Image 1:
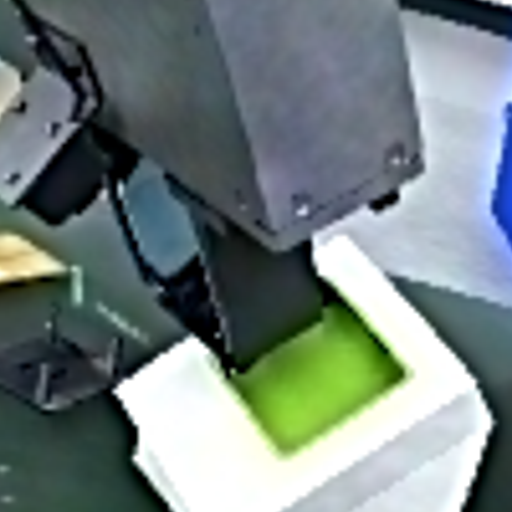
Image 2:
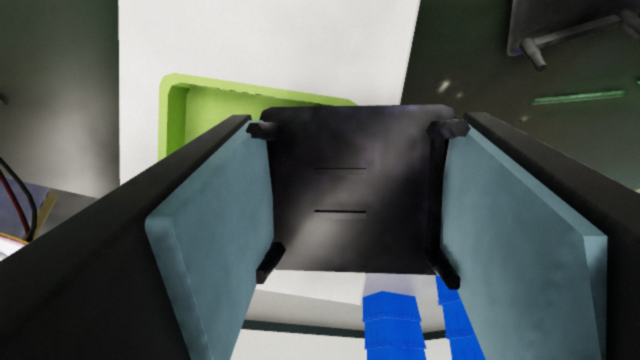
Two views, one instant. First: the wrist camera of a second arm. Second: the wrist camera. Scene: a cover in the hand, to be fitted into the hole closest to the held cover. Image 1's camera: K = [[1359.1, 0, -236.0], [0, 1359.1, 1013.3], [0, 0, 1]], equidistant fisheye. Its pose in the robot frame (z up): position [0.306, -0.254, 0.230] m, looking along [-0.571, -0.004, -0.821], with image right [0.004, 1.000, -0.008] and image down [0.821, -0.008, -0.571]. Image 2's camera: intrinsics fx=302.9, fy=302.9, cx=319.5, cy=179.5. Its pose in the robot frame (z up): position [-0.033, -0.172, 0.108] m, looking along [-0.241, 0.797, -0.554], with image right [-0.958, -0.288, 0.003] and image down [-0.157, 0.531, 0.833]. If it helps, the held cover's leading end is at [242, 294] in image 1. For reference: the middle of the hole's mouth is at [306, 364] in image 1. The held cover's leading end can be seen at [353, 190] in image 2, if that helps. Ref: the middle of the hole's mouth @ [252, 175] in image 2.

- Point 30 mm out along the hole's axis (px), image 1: [265, 301]
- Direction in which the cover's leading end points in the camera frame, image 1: [0.69, 0.12, 0.72]
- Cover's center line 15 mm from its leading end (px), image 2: [353, 203]
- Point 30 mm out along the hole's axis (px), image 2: [210, 209]
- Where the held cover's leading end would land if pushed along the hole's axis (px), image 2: [350, 180]
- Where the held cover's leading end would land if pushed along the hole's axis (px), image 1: [256, 316]
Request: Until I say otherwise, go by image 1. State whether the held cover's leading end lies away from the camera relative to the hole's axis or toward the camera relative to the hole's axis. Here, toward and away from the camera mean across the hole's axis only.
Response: Away
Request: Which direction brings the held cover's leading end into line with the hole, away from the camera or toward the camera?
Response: Toward
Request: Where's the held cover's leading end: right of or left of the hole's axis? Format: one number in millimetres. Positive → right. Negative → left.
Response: -4.5
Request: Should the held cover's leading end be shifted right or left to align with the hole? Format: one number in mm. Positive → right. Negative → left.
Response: +4.5
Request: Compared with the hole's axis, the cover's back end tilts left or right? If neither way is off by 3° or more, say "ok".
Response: Left
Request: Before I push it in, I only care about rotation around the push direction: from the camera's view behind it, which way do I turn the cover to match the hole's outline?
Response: Clockwise
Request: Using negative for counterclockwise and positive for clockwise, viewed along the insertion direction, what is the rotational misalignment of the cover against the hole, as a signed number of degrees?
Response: -9°
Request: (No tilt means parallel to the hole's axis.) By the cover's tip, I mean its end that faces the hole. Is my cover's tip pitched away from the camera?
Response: Yes.
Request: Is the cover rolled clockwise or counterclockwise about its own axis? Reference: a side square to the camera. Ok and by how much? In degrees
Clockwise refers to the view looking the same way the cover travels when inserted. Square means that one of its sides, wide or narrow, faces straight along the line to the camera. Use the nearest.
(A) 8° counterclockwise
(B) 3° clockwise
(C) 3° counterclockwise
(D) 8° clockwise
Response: A
